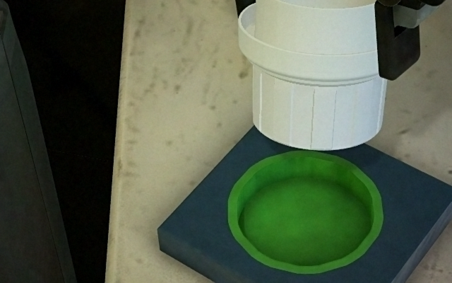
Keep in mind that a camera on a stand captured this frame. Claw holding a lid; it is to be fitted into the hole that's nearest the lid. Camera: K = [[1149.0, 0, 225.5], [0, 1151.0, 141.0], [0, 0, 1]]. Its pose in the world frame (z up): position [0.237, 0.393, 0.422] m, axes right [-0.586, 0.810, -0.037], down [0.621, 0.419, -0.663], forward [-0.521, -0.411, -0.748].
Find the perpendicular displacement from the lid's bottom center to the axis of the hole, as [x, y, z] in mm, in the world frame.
[29.2, 13.3, 0.0]
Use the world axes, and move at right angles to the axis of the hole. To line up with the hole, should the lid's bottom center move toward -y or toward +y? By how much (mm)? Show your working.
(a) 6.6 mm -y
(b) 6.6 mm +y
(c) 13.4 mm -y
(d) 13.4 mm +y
Move to the right ≈ -4.1 mm, along [-0.53, 0.85, 0.00]
Move further from the camera ≈ -31.8 mm, along [-0.85, -0.53, 0.00]
y: -4.1 × 0.85 + -31.8 × -0.53 = 13.4 mm
Answer: d
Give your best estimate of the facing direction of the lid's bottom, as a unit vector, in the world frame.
[0.32, 0.17, -0.93]
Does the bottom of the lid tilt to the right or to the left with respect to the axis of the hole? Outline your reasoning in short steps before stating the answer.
Bottom at (316, 121)
50 mm back along its center line: (323, 17)
If it were straight, that would be at (319, 40)
The difference has a component of 3.4 px to the right
At about 2.37 px/mm, that's 3.4 / 2.37 = 1.4 mm
Its tail end leans asin(1.4 / 50) = 2° that way, so its bottom points to the left
Answer: Left
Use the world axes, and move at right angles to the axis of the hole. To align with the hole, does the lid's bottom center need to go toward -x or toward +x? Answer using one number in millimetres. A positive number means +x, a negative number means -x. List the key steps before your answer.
Move to the right ≈ -4.1 mm, along [-0.53, 0.85, 0.00]
Move further from the camera ≈ -31.8 mm, along [-0.85, -0.53, 0.00]
x: -4.1 × -0.53 + -31.8 × -0.85 = 29.2 mm
Answer: 29.2
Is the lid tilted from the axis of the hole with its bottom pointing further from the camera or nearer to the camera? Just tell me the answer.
Nearer
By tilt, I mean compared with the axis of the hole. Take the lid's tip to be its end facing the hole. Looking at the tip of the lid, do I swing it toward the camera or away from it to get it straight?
Away
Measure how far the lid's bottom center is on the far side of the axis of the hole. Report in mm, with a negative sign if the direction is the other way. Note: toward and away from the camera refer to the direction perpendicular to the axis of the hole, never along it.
31.8
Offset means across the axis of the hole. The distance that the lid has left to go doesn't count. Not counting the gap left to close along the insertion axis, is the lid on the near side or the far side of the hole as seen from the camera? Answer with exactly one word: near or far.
far
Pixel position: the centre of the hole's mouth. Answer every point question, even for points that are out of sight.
(305, 209)
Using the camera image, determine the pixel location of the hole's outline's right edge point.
(374, 211)
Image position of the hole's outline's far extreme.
(306, 156)
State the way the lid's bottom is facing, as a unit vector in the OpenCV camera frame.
[-0.02, 0.89, 0.46]
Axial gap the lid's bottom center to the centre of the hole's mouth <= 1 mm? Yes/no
No
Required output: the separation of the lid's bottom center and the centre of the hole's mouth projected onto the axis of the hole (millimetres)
23.4 mm
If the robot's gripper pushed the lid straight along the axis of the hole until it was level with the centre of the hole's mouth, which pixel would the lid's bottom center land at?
(315, 155)
